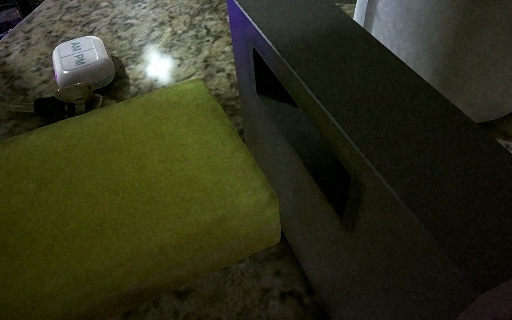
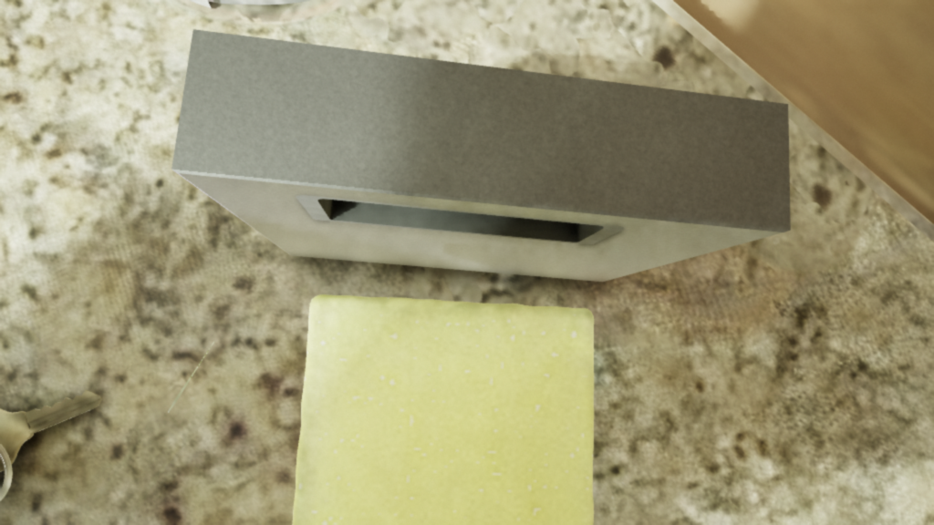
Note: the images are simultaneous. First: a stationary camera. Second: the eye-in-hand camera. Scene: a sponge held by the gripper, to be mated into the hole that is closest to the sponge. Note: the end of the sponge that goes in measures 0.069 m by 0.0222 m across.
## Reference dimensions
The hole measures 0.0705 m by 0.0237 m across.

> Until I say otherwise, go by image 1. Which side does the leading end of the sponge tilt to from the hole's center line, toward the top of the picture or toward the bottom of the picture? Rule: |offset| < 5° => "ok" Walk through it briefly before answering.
Leading end at (238, 147)
50 mm back along its center line: (93, 201)
If it were straight, that would be at (93, 199)
The difference has a component of 2.4 px toward the bottom of the picture
At about 3.16 px/mm, that's 2.4 / 3.16 = 0.8 mm
Its tail end leans asin(0.8 / 50) = 1° that way, so its leading end points toward the top of the picture
Answer: ok
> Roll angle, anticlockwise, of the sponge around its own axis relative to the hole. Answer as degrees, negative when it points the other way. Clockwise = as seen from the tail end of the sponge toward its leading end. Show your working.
Across its leading end, its midline runs from (234, 122) to (242, 168)
Matched to the hole, that would run from (235, 124) to (241, 167)
So it's rolled about 5° anticlockwise
Answer: 5
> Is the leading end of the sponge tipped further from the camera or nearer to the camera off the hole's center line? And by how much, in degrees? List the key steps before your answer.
If it were straight, the sponge would be seen about 80° from end-on
It's seen about 78° from end-on
Its tail end leans 80 - 78 = 2° nearer to the camera, so its leading end points further from the camera
Answer: Further, 2°
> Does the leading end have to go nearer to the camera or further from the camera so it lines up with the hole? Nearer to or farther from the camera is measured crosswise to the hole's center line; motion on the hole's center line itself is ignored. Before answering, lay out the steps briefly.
Image 1: leading end at (238, 147), hole at (293, 125)
Image 2: leading end at (452, 302), hole at (461, 222)
Let g be the gap along the axis, d the offset away from image 1's camera, and s the offset downward in image 1
s ≈ 0.9 mm
In image 1 it looks 20.1 mm out along the axis: 0.95 g + 0.32 d = 20.1
In image 2 it looks -0.7 mm across the axis (right is positive): -0.73 d + 0.68 s = -0.7
Solving: g = 20.6 mm, d = 1.8 mm
Answer: Nearer
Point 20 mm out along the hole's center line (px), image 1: (240, 143)
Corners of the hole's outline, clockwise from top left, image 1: (252, 45), (352, 176), (342, 221), (256, 93)
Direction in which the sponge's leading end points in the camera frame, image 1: [0.91, -0.35, 0.23]
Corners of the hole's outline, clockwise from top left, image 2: (316, 198), (608, 226), (577, 242), (329, 219)
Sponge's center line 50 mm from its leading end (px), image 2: (444, 506)
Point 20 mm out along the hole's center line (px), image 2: (455, 299)
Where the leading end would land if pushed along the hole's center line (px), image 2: (458, 224)
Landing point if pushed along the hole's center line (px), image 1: (292, 127)
